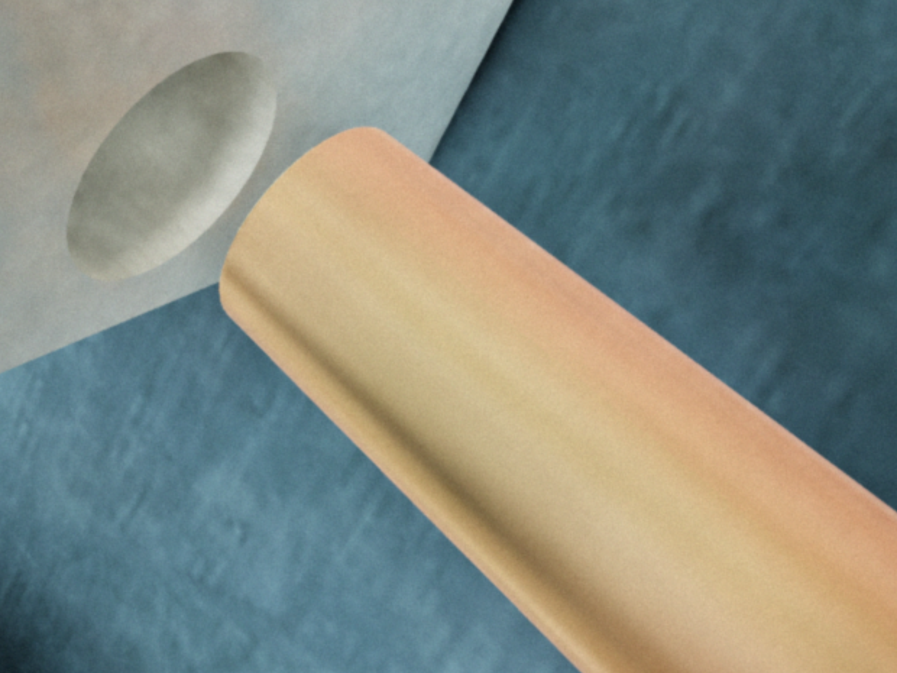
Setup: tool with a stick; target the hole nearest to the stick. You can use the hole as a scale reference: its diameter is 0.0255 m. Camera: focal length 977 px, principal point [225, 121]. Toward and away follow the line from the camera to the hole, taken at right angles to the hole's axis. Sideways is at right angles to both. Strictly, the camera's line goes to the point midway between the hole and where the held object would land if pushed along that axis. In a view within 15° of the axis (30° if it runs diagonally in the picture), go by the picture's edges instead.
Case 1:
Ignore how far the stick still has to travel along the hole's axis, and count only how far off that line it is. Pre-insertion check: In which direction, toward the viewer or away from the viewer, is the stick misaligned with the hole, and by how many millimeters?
Away from the viewer, 14.2 mm
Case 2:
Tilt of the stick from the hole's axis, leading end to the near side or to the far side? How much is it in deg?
Far side, 1.5°
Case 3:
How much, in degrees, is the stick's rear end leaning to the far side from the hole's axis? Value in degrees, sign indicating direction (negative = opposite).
-1.5
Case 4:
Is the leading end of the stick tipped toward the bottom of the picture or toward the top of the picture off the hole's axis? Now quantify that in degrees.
Up, 1.5°
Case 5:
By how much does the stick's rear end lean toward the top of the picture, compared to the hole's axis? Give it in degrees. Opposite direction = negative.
-1.5
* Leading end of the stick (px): [305, 222]
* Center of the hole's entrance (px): [178, 170]
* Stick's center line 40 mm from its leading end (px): [650, 521]
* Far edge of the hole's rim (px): [227, 207]
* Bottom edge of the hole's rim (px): [89, 277]
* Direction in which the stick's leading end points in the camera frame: [-0.66, -0.55, 0.51]
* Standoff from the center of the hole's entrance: 7.2 mm
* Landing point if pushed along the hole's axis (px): [256, 181]
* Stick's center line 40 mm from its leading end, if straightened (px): [657, 511]
